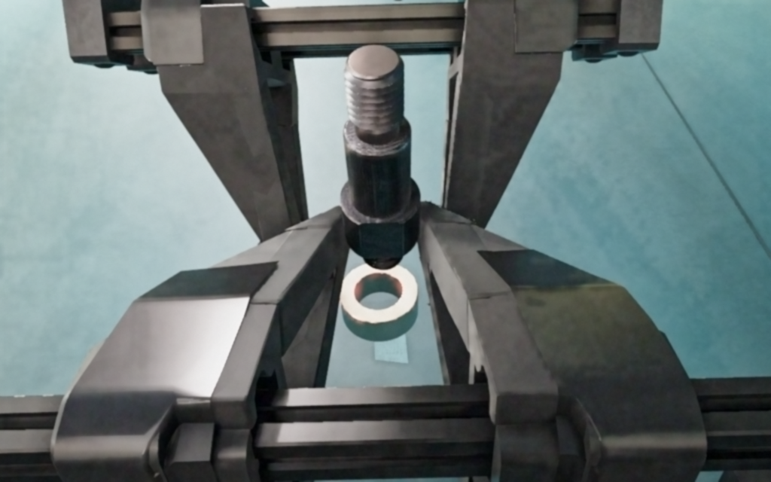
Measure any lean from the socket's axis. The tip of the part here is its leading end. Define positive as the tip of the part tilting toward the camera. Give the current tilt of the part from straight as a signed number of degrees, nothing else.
-9
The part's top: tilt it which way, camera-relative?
Away from the camera.
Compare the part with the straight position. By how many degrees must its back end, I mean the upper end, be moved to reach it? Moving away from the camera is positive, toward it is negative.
+9°
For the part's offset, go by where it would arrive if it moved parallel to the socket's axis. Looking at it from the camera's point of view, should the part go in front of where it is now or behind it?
behind
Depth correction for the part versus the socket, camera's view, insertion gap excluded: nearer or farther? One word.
farther
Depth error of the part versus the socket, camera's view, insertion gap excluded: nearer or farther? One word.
nearer
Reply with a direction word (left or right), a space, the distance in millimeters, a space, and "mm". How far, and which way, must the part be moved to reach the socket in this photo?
left 2.0 mm
